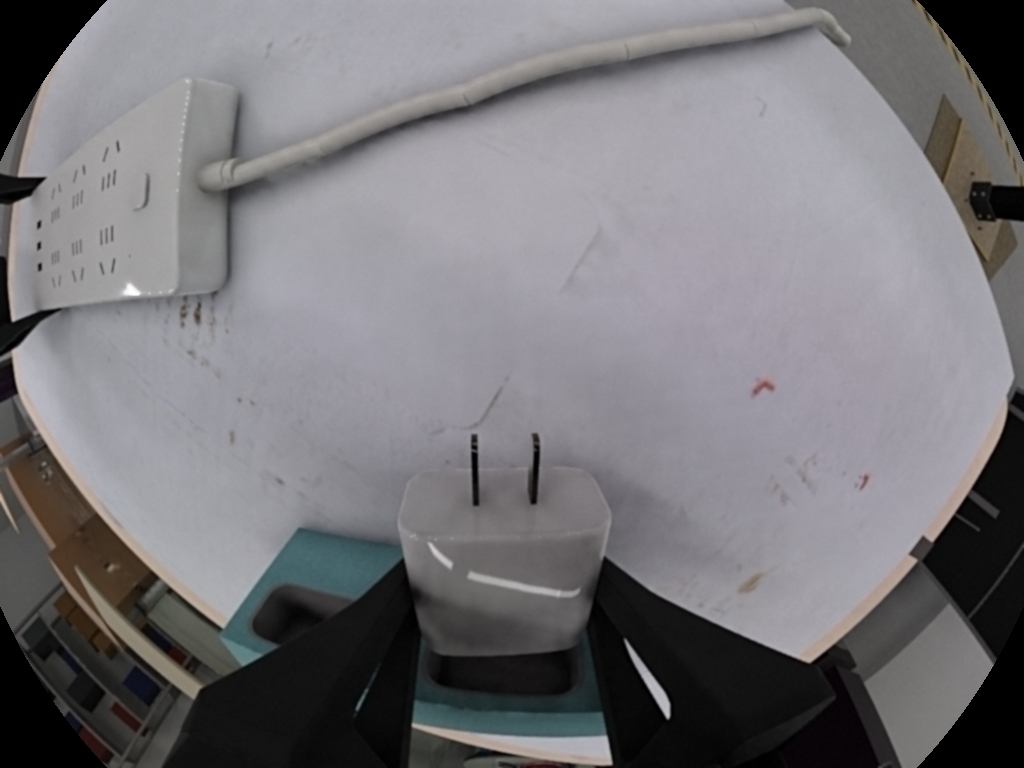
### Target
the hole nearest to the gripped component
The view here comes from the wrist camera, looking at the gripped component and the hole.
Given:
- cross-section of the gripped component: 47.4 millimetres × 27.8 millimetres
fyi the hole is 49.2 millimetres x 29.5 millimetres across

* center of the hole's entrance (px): (503, 656)
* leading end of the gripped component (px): (502, 621)
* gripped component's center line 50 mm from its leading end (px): (504, 492)
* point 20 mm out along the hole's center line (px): (502, 624)
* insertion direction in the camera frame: [0.00, 0.94, 0.33]
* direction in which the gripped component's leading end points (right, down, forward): [-0.02, 0.95, 0.32]
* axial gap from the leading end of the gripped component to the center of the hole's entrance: 18.1 mm
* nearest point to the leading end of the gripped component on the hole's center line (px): (502, 627)
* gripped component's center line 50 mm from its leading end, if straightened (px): (500, 494)
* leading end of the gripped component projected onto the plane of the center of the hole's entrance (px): (503, 649)
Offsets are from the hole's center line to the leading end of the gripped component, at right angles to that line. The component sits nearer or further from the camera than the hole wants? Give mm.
Further, 2.6 mm.
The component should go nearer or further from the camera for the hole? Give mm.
Nearer, 2.6 mm.
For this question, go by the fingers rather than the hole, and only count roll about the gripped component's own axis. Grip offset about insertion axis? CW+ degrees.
-2°
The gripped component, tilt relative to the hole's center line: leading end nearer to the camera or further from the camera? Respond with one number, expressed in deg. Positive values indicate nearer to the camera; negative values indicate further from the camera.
1
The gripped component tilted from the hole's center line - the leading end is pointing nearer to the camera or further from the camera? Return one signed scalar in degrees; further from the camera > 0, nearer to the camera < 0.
-1
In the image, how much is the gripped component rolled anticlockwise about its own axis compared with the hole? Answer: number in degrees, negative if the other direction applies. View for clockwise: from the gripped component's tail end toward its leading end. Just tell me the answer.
9
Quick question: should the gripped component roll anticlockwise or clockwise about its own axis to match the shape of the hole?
clockwise
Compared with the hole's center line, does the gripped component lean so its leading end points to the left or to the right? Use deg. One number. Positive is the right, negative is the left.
-1
